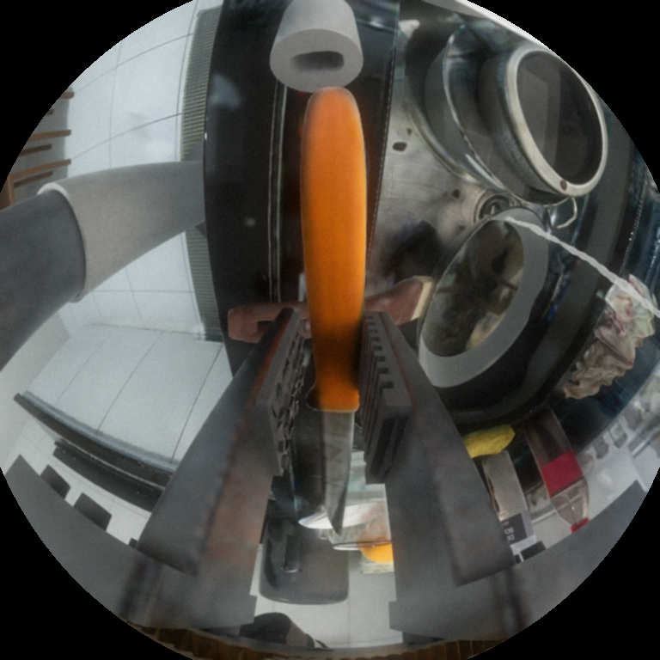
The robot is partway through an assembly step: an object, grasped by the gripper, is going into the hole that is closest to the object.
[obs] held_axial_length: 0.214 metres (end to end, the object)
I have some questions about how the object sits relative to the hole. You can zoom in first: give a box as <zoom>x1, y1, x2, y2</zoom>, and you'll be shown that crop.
<zoom>190, 0, 450, 260</zoom>
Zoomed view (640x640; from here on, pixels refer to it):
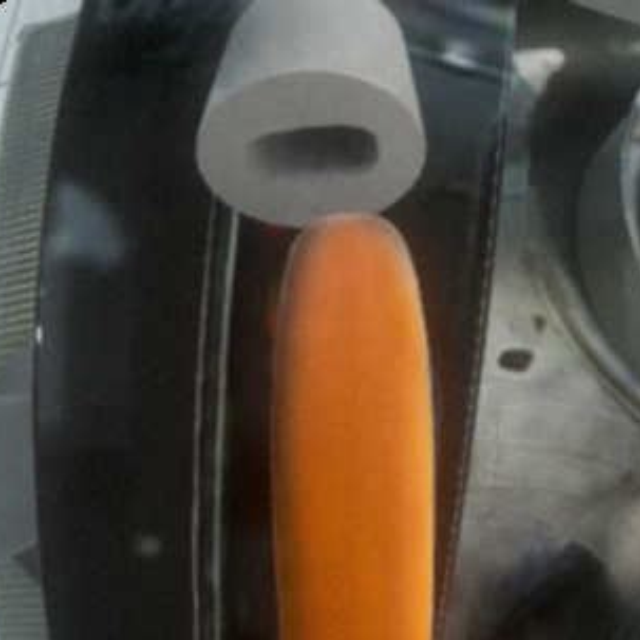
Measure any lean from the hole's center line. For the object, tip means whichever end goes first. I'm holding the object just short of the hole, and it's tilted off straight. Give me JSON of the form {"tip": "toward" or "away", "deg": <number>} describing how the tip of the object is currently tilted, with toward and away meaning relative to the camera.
{"tip": "toward", "deg": 16}
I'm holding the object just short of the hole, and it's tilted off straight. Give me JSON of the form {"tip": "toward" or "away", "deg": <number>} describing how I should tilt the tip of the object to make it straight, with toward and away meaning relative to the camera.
{"tip": "away", "deg": 16}
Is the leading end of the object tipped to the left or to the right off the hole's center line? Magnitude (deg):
Left, 1°
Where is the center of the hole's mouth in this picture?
[310, 155]
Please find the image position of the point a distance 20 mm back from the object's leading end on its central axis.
[352, 362]
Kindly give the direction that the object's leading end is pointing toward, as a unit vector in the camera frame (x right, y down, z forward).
[-0.02, -0.94, -0.34]
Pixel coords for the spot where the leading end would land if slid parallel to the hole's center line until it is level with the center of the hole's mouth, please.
[346, 155]
